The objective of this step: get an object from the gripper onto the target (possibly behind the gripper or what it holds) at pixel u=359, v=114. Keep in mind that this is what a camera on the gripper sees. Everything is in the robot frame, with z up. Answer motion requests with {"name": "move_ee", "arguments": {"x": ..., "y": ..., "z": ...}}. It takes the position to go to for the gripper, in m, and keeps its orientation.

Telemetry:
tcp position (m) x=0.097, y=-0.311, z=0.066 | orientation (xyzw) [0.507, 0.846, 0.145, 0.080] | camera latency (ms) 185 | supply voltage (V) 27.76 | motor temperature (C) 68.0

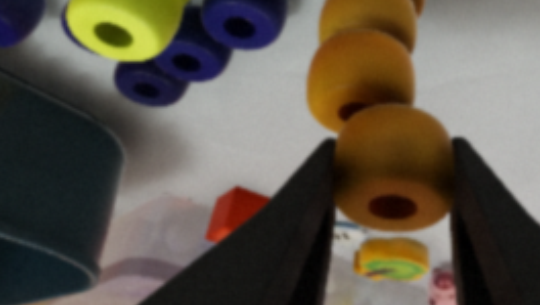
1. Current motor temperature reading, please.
68.0 C
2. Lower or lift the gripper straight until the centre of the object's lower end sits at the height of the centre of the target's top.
{"name": "move_ee", "arguments": {"x": 0.097, "y": -0.311, "z": 0.062}}
